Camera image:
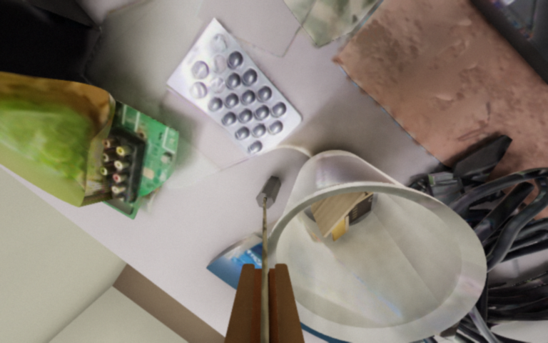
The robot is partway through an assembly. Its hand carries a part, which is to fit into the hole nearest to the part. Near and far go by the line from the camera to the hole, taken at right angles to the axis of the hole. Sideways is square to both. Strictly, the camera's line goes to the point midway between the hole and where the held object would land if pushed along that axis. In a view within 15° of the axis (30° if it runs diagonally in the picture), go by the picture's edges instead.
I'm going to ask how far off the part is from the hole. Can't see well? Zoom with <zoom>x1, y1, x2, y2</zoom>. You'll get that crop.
<zoom>200, 150, 300, 250</zoom>
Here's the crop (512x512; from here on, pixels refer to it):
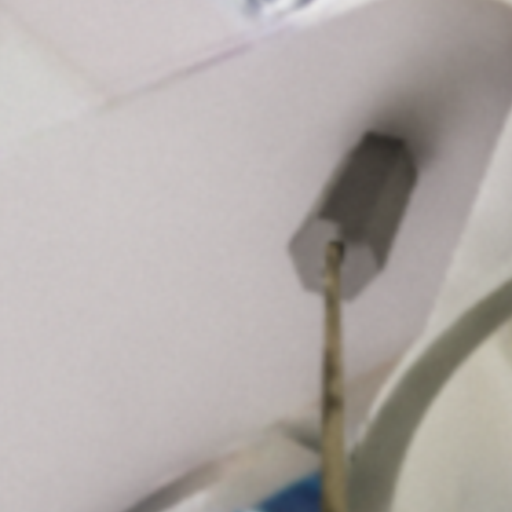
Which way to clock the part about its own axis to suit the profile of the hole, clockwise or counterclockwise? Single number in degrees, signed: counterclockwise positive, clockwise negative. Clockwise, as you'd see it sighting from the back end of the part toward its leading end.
-9
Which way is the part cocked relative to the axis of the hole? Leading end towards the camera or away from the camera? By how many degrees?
Away, 10°
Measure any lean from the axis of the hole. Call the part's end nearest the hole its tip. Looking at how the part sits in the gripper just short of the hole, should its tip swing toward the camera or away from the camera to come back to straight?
Its tip should swing 10° toward the camera.
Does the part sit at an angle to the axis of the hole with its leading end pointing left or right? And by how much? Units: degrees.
Left, 10°
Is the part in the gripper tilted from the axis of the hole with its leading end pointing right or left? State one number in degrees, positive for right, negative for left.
-10
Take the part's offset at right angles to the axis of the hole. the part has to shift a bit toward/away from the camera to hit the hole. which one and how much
away, 2.8 mm
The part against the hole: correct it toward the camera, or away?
away
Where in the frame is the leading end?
[332, 248]
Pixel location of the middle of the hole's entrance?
[333, 260]
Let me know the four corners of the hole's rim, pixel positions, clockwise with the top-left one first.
[328, 239], [345, 243], [338, 281], [322, 277]
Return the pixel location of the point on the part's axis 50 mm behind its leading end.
[331, 449]
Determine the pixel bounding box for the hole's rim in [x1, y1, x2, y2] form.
[322, 239, 345, 281]
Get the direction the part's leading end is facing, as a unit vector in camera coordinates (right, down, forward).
[-0.05, -0.24, 0.97]
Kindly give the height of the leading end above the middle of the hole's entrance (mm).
1.7 mm
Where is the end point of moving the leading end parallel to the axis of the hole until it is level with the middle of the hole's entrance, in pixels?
[334, 243]
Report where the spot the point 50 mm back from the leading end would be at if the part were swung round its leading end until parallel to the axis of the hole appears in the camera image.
[214, 479]
